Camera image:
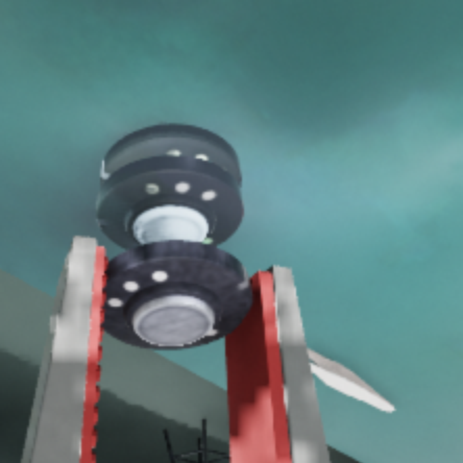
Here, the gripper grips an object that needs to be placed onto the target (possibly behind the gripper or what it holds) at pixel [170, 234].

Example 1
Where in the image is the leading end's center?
(171, 290)
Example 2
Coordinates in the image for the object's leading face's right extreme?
(249, 286)
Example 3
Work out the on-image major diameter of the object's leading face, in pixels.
157 px
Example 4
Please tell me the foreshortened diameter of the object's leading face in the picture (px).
93 px
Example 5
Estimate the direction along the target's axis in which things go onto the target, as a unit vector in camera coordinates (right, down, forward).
[-0.01, -0.82, 0.58]
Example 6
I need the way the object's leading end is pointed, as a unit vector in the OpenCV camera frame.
[-0.03, -0.73, 0.68]
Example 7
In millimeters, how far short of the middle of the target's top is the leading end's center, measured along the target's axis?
14 mm
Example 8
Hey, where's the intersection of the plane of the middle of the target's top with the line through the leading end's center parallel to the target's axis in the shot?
(169, 241)
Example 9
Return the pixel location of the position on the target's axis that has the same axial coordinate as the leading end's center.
(172, 284)
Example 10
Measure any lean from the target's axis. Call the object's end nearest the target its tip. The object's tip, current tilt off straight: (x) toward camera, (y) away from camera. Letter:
y
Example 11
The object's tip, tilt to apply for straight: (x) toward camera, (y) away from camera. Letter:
x
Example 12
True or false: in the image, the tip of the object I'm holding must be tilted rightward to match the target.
True
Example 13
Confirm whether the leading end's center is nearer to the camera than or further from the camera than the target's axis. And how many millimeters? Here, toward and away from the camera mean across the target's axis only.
Further, 3 mm
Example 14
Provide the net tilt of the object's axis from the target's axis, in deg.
8°
